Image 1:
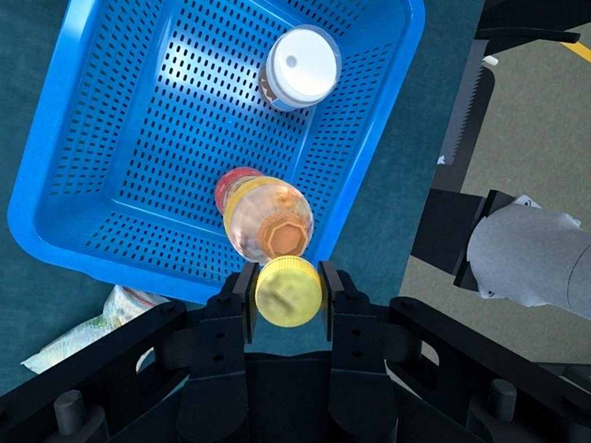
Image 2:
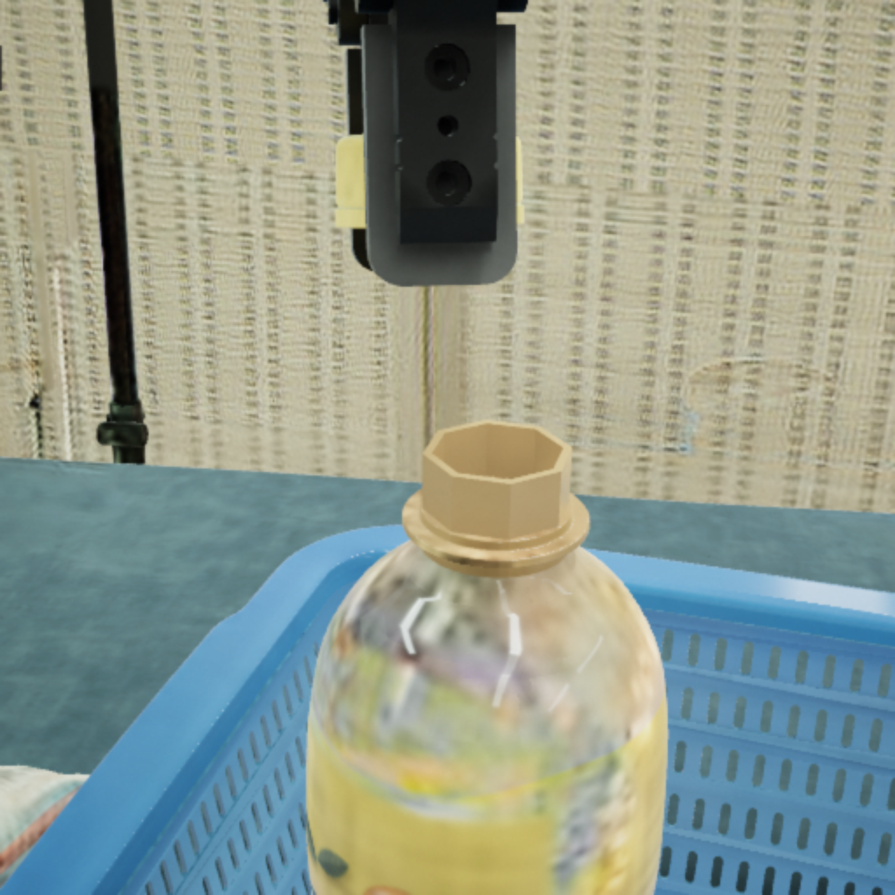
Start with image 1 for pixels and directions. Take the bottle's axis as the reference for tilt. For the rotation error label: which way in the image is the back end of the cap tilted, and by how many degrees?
Left, 15°
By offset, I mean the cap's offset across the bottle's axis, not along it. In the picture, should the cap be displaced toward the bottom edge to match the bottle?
No
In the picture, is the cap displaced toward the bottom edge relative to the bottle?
Yes
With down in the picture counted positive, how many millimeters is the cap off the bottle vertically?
10.7 mm
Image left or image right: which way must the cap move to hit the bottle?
Image right
